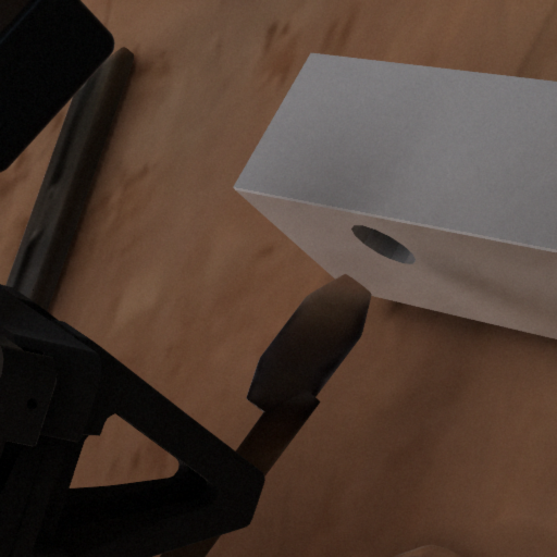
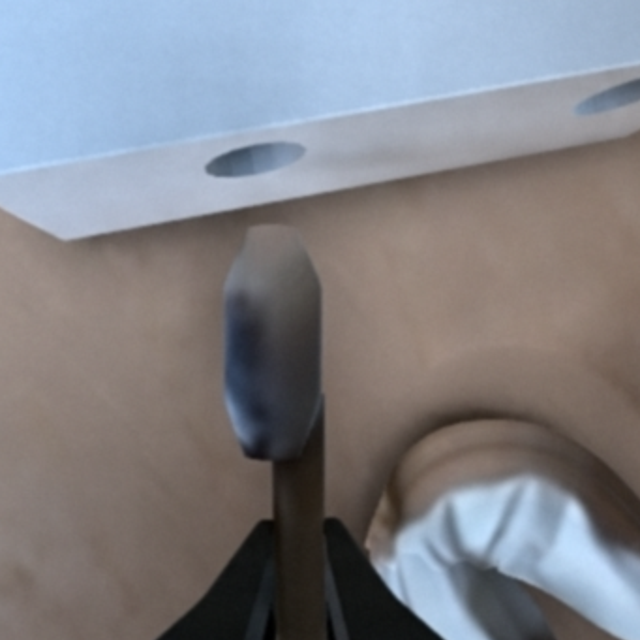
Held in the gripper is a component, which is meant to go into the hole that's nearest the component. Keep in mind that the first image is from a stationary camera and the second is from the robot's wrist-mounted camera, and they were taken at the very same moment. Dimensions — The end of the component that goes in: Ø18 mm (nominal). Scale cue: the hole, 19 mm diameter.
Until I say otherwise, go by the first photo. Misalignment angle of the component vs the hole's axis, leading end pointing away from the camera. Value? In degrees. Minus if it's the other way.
-8
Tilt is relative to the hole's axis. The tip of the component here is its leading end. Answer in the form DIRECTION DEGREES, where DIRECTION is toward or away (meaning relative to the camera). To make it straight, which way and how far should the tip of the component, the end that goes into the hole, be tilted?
away 8
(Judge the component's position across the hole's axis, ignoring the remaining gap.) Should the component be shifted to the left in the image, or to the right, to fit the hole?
It should be shifted to the right.
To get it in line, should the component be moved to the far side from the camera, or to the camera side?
To the far side from the camera, 1.3 mm.
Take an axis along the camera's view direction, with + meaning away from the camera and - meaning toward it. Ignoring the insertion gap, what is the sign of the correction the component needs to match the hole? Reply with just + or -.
+
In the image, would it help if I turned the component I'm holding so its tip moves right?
No
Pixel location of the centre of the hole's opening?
(383,244)
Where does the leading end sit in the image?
(357,284)
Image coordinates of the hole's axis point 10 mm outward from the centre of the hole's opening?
(365,277)
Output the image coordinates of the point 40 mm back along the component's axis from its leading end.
(266,408)
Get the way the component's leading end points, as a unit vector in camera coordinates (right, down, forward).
[0.59, -0.80, 0.09]
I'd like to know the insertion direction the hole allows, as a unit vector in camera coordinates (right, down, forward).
[0.48, -0.84, 0.24]
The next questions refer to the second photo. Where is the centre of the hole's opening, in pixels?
(255,160)
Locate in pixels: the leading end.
(272,228)
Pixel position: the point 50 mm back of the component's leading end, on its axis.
(276,502)
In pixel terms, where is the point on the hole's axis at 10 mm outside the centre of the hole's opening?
(266,214)
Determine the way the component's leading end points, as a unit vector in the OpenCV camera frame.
[-0.01, -1.00, -0.02]
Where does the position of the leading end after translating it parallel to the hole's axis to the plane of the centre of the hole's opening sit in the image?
(258,158)
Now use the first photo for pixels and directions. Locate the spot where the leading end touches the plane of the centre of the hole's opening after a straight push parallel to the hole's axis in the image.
(381,241)
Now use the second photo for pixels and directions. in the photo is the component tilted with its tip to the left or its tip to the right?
right
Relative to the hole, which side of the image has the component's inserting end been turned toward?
Right
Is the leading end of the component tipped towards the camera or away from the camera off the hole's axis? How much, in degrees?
Away, 1 deg
